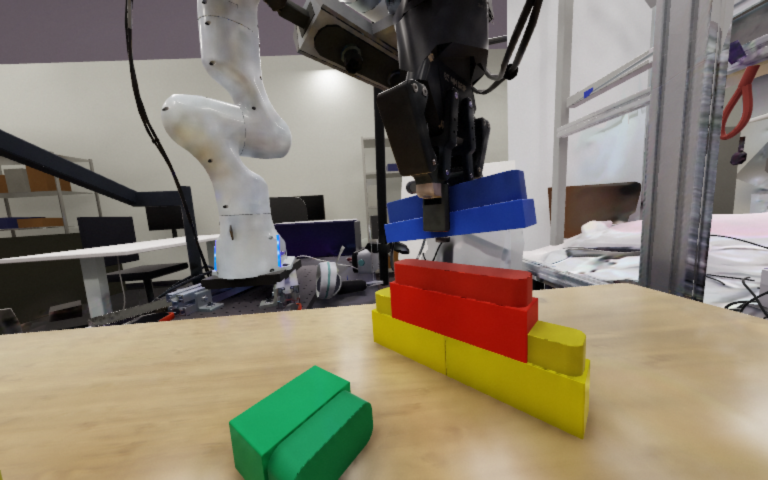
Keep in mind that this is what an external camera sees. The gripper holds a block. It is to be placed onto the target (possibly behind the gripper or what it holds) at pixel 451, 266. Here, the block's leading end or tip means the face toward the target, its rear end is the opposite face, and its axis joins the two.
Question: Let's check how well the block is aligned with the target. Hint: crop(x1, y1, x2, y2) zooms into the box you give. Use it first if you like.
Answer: crop(320, 90, 590, 360)
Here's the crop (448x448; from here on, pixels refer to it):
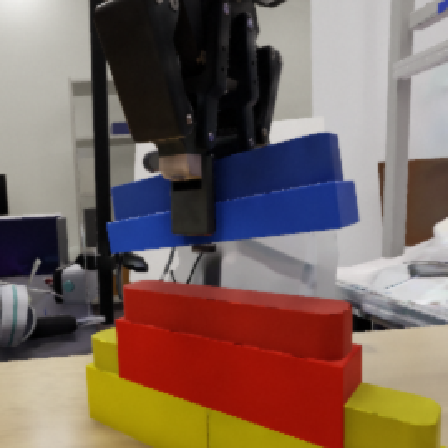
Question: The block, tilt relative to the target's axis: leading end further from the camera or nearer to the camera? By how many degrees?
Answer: 3 degrees nearer
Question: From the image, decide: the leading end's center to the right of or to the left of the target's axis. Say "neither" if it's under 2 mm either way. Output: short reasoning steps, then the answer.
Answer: Leading end at (216, 240), target at (218, 293)
Gap along the axis ≈ 28.5 mm
Pushed straight on, it lands at (217, 292)
Its miss has a component of 1.0 px to the left
Scale that way ≈ 1.93 px/mm
Offset = 1.0 / 1.93 = 0.5 mm
Answer: neither
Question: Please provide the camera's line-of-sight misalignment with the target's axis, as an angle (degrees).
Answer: 77
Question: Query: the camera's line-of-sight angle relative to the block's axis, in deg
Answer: 87
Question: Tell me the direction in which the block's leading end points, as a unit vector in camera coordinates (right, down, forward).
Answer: [0.16, 0.99, 0.04]
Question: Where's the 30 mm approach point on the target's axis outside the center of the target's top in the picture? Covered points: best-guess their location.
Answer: (217, 237)
